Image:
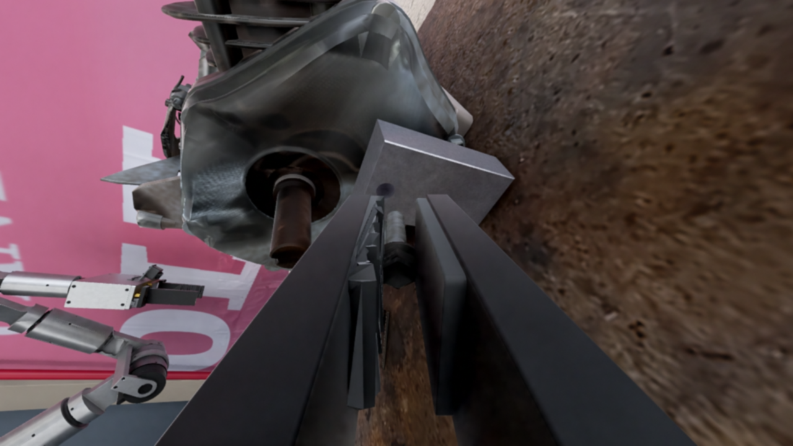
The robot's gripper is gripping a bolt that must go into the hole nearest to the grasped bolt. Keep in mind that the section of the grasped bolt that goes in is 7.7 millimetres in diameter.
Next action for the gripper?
Tilt the bolt's tail end 6.2 degrees right and 16.9 degrees farther from the camera, pivoting on its leading end. Move the bolt 1 mm left. Then slide it straight in.

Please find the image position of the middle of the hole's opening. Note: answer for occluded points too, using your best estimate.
[385, 191]

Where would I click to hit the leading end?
[395, 219]

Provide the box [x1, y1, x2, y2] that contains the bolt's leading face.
[386, 211, 404, 226]

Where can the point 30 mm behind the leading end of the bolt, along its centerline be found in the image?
[397, 261]

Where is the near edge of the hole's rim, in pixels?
[383, 183]

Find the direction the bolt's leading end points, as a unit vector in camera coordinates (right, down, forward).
[-0.02, -0.48, 0.88]

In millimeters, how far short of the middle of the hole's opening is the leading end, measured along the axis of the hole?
21 mm

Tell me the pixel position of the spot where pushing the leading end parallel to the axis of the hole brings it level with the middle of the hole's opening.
[387, 190]

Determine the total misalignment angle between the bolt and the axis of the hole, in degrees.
17.9 degrees

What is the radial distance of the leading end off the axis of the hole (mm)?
1 mm
